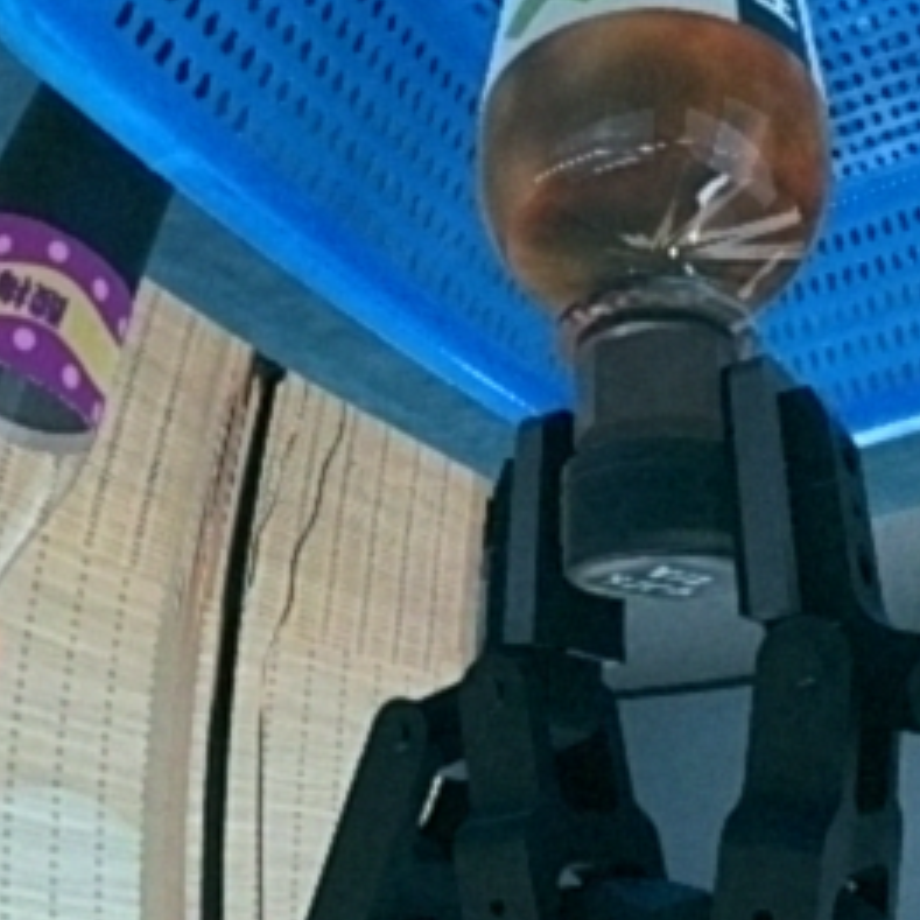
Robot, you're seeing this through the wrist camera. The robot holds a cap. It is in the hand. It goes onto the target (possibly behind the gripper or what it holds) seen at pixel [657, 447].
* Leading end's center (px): (663, 474)
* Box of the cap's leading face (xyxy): [562, 434, 764, 507]
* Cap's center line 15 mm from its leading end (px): (666, 571)
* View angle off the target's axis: 65.8°
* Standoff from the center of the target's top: 3 mm
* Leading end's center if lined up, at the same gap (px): (658, 465)
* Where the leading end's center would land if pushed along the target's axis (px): (663, 456)
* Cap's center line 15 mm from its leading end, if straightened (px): (666, 570)
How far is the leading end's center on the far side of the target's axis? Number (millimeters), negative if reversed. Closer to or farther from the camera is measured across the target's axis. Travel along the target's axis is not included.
3
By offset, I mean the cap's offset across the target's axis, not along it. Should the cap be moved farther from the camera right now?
No
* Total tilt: 1.4°
